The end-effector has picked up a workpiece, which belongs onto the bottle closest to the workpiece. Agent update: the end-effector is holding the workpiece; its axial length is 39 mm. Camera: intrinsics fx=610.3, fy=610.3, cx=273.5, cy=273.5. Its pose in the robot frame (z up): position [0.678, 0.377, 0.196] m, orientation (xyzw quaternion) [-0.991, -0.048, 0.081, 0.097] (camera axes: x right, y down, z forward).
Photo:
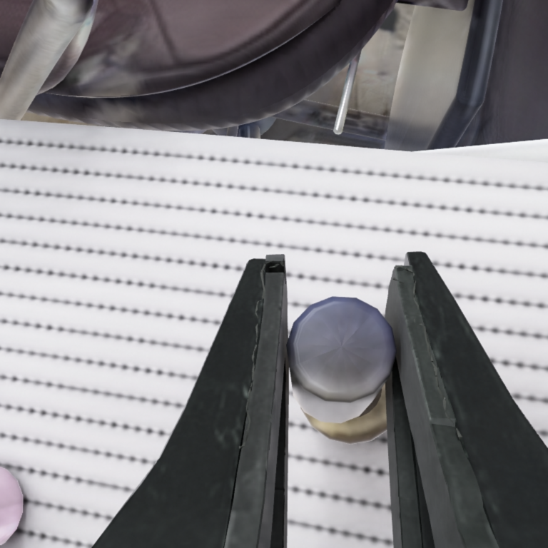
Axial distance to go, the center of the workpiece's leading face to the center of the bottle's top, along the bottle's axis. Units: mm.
Unclear when looking along the axis: probably 0 to 10 mm. A look from the side would settle it.
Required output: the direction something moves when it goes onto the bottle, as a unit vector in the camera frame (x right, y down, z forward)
[0.15, 0.20, 0.97]
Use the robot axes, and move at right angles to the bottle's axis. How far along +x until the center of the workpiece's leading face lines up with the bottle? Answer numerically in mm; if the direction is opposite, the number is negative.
3.1
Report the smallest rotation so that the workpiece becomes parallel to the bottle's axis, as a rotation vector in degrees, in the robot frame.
[5, -4, 0]
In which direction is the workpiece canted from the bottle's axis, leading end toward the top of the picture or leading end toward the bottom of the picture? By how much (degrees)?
down, 4 degrees
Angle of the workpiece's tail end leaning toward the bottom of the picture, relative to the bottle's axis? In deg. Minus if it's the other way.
-4
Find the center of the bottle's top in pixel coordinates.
[350, 385]
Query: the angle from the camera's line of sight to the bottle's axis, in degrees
2 degrees
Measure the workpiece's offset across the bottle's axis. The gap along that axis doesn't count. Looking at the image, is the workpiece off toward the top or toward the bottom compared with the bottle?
It's off toward the top of the image.
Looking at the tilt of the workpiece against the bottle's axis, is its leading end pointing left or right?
left
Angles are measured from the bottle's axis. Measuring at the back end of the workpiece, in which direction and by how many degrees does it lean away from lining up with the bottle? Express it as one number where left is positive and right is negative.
-5°
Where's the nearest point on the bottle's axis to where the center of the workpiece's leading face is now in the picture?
[349, 385]
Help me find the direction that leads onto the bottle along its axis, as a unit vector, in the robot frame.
[0.00, 0.00, -1.00]
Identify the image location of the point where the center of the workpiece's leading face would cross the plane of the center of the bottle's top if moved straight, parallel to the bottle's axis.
[334, 381]
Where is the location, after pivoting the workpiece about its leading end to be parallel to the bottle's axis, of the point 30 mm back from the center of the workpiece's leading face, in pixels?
[321, 374]
